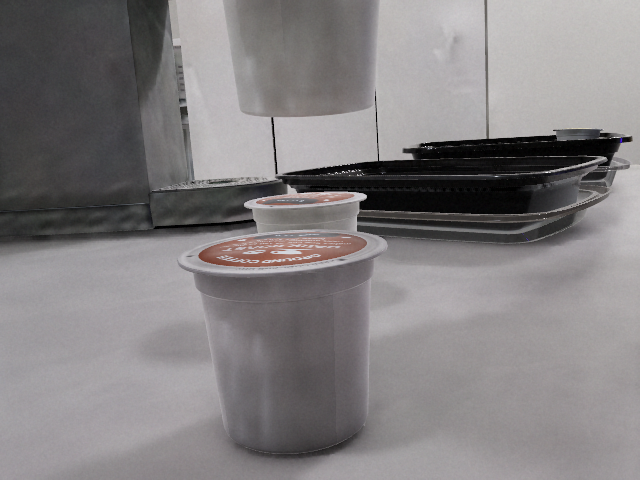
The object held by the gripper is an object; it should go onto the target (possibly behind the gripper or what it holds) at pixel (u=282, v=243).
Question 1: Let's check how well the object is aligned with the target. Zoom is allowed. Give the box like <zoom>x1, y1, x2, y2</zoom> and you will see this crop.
<zoom>80, 0, 470, 390</zoom>
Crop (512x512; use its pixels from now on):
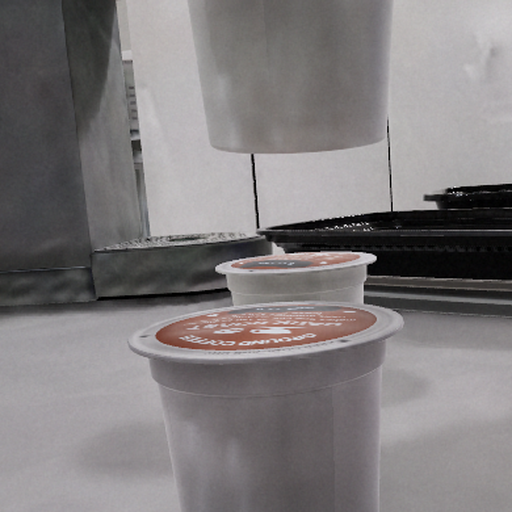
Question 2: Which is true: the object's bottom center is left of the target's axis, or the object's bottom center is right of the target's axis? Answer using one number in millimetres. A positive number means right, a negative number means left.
9
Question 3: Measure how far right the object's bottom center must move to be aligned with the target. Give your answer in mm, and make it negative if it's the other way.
-9
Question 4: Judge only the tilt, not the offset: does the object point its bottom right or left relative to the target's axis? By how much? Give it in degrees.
Left, 1°
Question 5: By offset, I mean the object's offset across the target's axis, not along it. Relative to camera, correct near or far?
Near
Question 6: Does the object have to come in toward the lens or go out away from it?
in
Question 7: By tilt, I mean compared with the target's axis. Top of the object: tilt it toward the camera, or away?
Away
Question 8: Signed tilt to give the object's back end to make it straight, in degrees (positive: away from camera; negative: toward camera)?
+9°
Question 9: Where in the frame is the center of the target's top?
(266, 319)
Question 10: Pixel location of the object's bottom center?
(298, 142)
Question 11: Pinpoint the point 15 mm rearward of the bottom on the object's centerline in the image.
(294, 67)
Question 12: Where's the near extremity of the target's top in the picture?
(263, 345)
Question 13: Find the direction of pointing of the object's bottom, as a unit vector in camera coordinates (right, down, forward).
[0.05, 0.94, 0.33]
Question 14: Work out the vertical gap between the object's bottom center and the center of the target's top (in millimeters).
33 mm
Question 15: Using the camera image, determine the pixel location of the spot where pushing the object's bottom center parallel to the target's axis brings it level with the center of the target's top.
(308, 295)
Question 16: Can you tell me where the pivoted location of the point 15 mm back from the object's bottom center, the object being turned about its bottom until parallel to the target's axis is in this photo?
(293, 68)
